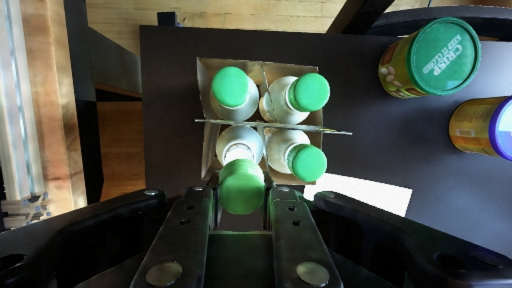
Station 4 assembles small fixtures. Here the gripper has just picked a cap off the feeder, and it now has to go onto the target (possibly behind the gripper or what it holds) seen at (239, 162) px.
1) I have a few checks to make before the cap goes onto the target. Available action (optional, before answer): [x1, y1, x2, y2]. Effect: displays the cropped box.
[190, 120, 290, 220]
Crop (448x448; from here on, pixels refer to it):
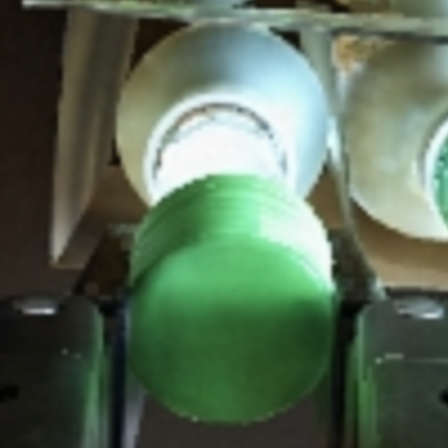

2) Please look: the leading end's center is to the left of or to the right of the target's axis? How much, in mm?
Right, 1.7 mm

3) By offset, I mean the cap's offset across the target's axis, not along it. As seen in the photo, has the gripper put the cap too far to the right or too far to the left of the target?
It has put it too far to the right.

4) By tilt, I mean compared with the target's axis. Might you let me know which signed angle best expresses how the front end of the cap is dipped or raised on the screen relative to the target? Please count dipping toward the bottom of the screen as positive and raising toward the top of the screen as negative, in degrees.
-12°

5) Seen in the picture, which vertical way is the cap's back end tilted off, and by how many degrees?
Down, 12°

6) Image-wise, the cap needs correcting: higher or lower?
Higher

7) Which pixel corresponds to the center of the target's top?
(219, 189)

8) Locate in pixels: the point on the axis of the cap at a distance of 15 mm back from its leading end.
(229, 324)

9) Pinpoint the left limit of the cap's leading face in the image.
(131, 265)

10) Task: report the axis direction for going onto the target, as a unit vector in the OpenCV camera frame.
[-0.06, -0.11, 0.99]

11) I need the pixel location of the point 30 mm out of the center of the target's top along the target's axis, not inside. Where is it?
(216, 237)

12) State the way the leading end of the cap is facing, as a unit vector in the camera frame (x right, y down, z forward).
[-0.05, -0.31, 0.95]

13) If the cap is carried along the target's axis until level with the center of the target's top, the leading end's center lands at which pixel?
(231, 223)

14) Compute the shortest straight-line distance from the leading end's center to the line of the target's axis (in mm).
5.6 mm
